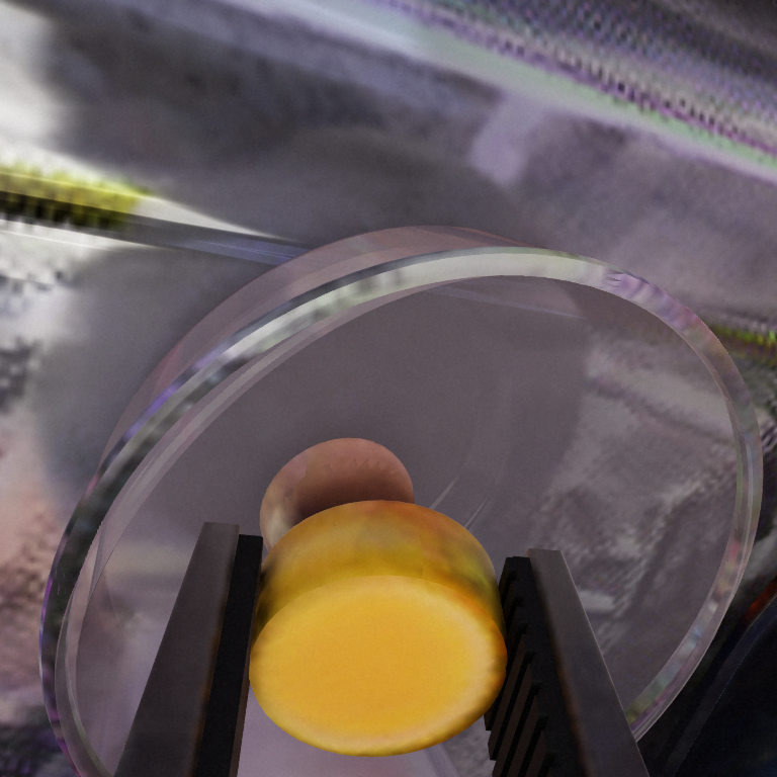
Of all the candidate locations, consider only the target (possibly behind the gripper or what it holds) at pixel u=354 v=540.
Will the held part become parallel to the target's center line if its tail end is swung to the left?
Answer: no
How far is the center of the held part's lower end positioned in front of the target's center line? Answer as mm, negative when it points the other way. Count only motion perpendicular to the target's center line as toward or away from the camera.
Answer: 0.6
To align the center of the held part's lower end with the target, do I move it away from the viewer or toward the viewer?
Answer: away
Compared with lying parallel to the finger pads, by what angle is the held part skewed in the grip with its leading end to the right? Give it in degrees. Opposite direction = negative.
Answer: 1.1
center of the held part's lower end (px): (375, 591)
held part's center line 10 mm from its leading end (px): (376, 646)
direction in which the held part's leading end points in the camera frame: [-0.02, -0.48, 0.88]
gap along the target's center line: 11.9 mm
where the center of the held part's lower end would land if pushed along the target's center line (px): (350, 539)
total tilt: 18.3 degrees
